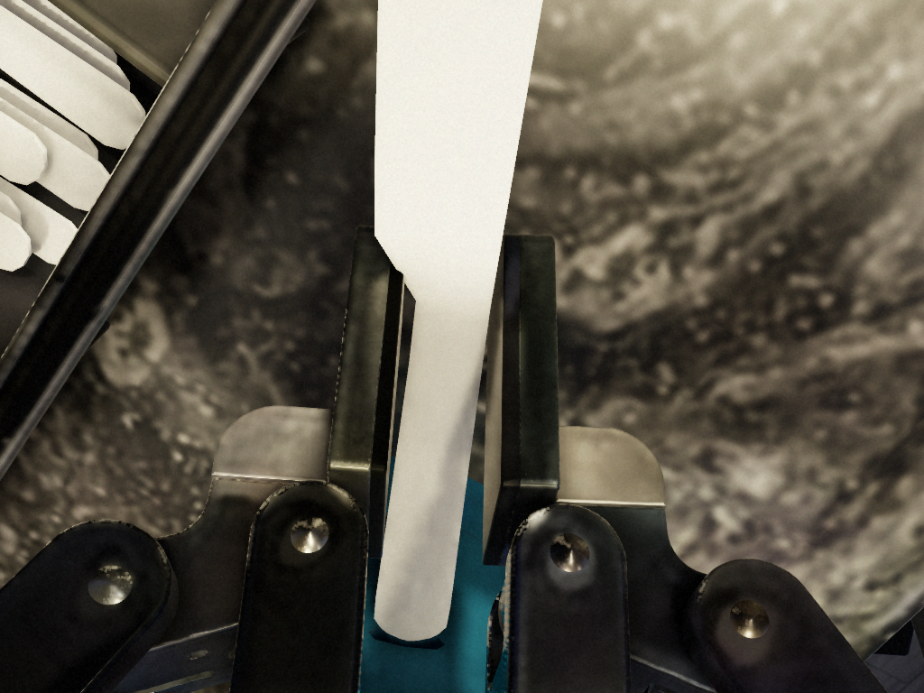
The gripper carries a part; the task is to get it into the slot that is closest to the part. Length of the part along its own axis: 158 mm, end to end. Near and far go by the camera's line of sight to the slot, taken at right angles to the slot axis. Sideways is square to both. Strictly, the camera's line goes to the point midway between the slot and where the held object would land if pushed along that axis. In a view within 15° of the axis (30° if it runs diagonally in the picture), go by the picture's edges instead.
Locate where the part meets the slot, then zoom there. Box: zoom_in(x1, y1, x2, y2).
zoom_in(300, 450, 530, 680)
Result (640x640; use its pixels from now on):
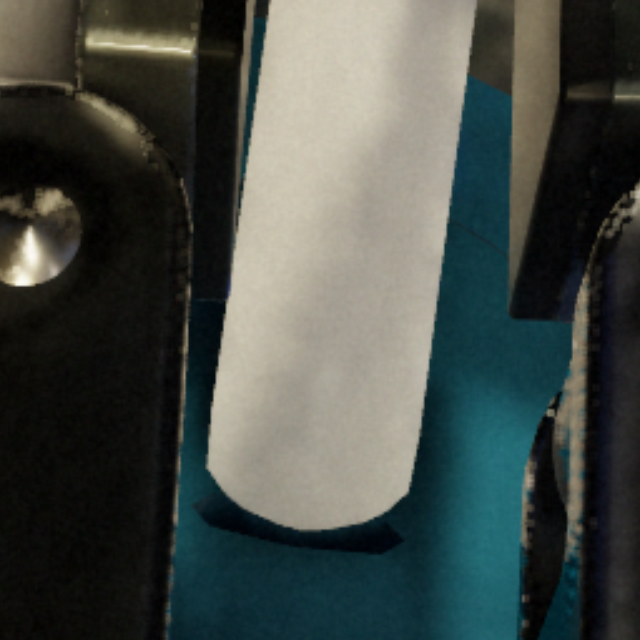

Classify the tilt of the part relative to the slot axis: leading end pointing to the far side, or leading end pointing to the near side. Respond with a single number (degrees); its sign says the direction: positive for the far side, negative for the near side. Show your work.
Leading end at x=304, y=519
30 mm back along its center line: x=330, y=239
If it were straight, that would be at x=390, y=370
The difference has a component of 90.4 px to the far side
At about 17.16 px/mm, that's 90.4 / 17.16 = 5.3 mm
Its back end leans asin(5.3 / 30) = 10° that way, so its leading end points to the near side
Answer: -10

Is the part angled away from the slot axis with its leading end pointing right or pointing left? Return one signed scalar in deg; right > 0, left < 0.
+12

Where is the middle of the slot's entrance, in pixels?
x=297, y=526

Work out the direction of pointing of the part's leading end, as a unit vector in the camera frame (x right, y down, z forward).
[-0.08, 0.72, 0.69]

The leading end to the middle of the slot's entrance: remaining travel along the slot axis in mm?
1.0 mm

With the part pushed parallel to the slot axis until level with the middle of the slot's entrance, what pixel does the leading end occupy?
x=302, y=524
